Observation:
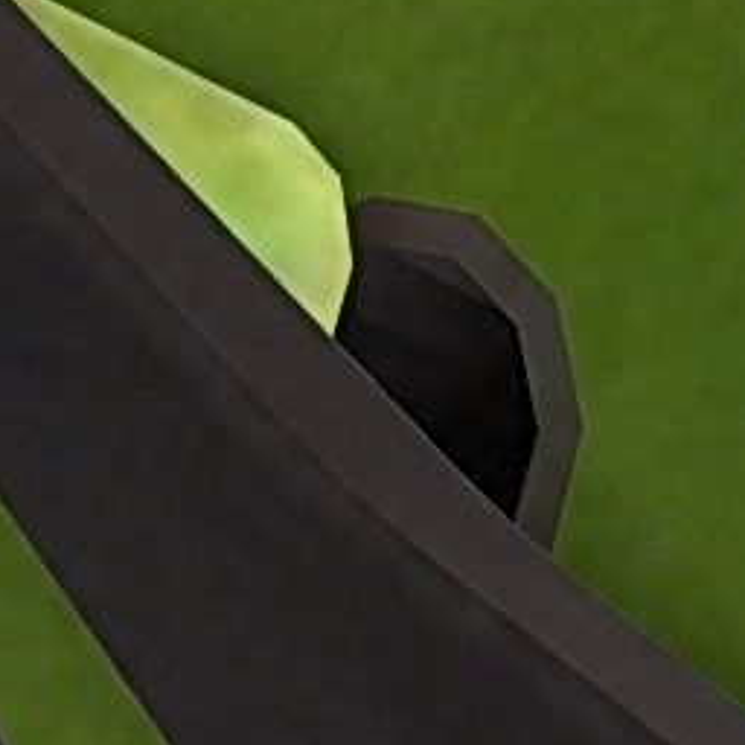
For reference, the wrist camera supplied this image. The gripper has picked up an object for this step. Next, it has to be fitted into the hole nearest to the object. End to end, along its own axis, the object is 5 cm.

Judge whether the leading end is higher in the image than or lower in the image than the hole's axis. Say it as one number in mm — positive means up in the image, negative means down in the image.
3.2
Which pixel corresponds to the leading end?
(227, 294)
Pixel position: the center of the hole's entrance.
(357, 443)
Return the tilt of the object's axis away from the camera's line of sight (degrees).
45.1°
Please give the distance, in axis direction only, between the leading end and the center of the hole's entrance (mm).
11.1 mm
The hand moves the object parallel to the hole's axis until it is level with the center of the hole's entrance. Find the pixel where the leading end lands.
(385, 370)
